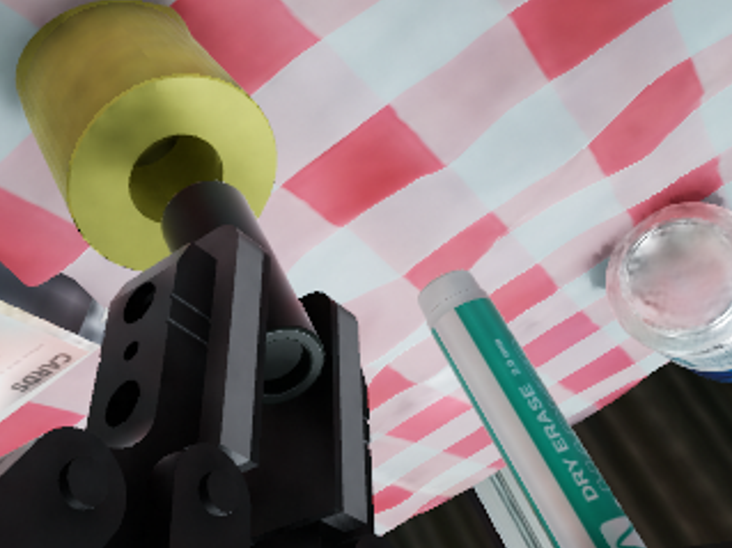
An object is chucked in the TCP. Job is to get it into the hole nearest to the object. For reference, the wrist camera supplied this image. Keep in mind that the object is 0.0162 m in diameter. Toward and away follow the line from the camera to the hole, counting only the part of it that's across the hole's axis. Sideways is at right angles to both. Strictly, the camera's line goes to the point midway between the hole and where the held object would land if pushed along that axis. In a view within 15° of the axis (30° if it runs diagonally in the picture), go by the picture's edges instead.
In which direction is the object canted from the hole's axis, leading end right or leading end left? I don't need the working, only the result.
right
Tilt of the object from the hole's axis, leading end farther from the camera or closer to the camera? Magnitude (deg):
3° farther
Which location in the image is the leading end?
(205, 220)
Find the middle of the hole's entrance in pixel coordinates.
(176, 180)
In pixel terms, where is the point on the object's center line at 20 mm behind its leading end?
(235, 280)
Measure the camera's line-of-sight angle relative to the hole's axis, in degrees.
32
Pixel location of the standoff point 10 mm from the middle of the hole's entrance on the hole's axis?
(193, 204)
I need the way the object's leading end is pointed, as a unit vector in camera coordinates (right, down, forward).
[-0.29, -0.53, 0.80]
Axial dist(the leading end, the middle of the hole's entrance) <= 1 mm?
no
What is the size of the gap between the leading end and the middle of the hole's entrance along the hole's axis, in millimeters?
17.2
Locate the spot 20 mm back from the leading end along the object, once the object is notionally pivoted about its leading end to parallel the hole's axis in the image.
(246, 279)
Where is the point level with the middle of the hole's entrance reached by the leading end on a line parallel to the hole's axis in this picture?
(176, 178)
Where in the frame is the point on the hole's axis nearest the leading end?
(206, 222)
